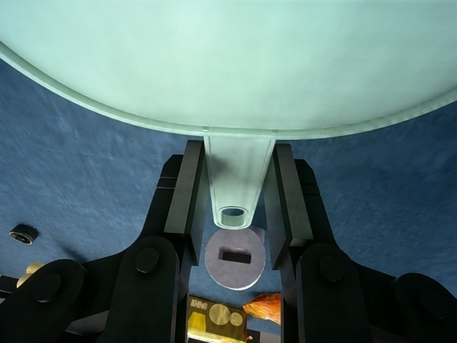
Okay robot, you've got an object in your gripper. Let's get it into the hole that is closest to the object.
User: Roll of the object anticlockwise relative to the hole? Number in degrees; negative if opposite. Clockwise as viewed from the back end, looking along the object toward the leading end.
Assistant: 6
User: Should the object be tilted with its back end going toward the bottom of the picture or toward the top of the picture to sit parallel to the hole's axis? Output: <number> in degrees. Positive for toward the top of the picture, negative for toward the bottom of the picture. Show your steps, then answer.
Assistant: Leading end at (232, 223)
50 mm back along its center line: (236, 176)
If it were straight, that would be at (223, 189)
The difference has a component of 12.9 px toward the top of the picture
At about 2.26 px/mm, that's 12.9 / 2.26 = 5.7 mm
Its back end leans asin(5.7 / 50) = 7° that way, so its leading end points toward the bottom of the picture
Answer: -7
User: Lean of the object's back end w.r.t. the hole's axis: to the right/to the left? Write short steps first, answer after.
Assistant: Leading end at (232, 223)
50 mm back along its center line: (236, 176)
If it were straight, that would be at (223, 189)
The difference has a component of 13.0 px to the right
At about 2.5 px/mm, that's 13.0 / 2.5 = 5.2 mm
Its back end leans asin(5.2 / 50) = 6° that way, so its leading end points to the left
Answer: Right
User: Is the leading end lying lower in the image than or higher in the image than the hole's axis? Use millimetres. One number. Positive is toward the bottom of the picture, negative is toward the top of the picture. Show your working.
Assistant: Leading end at (232, 223), hole at (234, 254)
Gap along the axis ≈ 30.3 mm
Pushed straight in, it lands at (235, 235)
Its miss has a component of 18.9 px toward the top of the picture
Scale that way ≈ 1.5 px/mm
Offset = 18.9 / 1.5 = 12.6 mm
Answer: -12.6
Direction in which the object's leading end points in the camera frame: [-0.02, 0.57, 0.82]
